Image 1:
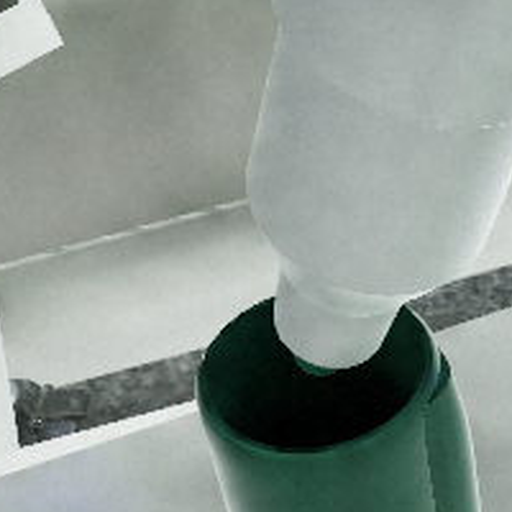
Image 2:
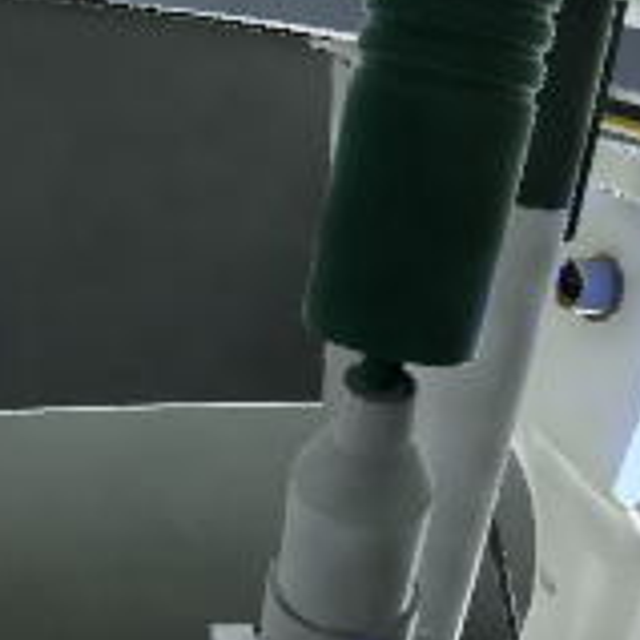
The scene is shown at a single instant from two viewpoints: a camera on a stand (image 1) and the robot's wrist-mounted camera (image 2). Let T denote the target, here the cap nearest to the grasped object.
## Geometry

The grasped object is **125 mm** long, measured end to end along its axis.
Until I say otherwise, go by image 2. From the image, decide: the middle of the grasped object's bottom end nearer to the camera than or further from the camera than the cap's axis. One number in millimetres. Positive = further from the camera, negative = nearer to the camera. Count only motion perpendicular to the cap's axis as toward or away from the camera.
0.2

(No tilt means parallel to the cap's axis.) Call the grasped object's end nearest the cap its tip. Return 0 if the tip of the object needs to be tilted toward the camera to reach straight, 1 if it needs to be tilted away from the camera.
1

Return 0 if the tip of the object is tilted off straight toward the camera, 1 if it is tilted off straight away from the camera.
0

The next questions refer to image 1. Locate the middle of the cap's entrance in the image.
(315,367)

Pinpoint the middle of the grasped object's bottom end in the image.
(315,362)

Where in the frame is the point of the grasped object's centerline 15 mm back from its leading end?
(366,207)

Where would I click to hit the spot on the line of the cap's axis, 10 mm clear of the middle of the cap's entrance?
(293,250)

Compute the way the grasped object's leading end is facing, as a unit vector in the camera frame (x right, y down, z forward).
[-0.18, 0.50, 0.85]

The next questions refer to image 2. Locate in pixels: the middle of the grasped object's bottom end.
(386,344)

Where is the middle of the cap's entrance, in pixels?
(388,338)

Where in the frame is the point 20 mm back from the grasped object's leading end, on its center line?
(359,510)

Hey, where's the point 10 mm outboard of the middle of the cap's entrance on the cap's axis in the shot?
(366,442)

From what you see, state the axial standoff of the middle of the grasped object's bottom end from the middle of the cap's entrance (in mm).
0.6 mm

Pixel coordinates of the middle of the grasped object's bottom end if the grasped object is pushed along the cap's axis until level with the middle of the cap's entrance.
(387,338)

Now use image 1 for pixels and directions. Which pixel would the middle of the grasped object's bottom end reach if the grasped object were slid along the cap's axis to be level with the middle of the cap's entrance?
(317,369)

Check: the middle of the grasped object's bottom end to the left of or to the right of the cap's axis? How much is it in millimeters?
Right, 0.1 mm
